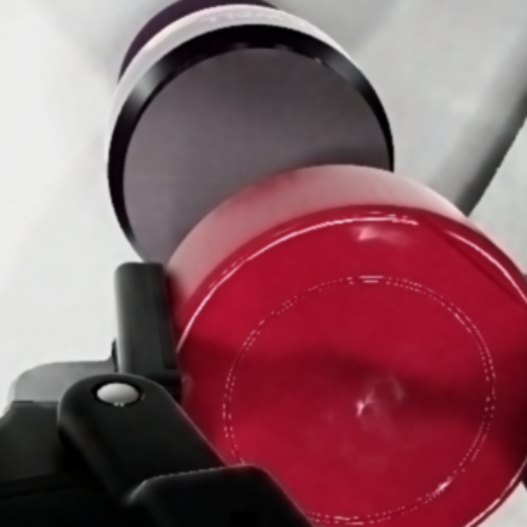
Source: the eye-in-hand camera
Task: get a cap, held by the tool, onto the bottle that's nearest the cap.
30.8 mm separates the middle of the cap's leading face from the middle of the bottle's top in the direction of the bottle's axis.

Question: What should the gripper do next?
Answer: Swing the cap's rear end 3° left and 3° up in the image, pivoting on its leading end. Shift the cap 7.5 mm left and 15.6 mm up in the image. Then push it straight on.
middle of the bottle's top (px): [256, 183]
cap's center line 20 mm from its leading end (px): [357, 401]
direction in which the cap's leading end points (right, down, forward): [-0.03, -0.35, 0.94]
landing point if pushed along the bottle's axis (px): [299, 278]
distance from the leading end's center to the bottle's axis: 17.3 mm
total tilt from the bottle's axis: 5°
